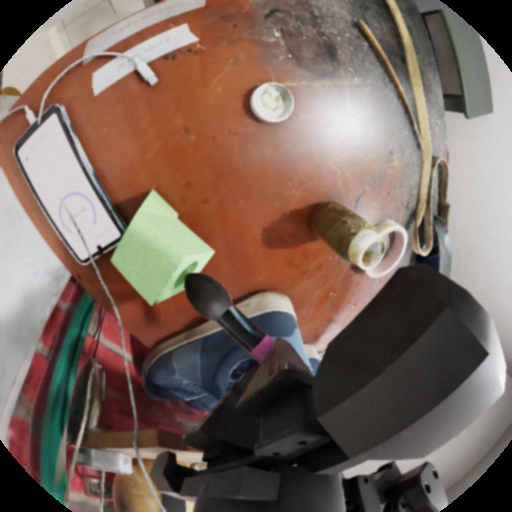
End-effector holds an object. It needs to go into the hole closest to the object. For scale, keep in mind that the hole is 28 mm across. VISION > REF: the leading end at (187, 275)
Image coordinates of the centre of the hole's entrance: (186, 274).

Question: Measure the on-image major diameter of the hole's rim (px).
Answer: 35
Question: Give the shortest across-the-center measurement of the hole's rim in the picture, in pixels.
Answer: 8
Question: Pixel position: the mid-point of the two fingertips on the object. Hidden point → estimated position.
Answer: (273, 348)
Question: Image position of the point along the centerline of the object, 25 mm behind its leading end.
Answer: (210, 299)
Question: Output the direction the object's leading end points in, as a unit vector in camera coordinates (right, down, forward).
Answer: [-0.74, -0.64, 0.21]
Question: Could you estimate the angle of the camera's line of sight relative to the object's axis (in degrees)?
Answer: 68
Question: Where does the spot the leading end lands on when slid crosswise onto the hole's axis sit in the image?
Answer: (189, 278)
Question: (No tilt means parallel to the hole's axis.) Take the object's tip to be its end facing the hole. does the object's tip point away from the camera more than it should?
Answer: yes
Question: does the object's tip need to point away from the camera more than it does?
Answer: no
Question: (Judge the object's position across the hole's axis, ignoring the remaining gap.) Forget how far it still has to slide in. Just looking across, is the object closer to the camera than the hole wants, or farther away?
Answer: closer
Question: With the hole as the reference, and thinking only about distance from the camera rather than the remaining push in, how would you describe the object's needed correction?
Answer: Further from the camera
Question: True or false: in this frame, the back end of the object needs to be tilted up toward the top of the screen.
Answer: True
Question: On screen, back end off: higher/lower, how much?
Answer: Lower, 4°
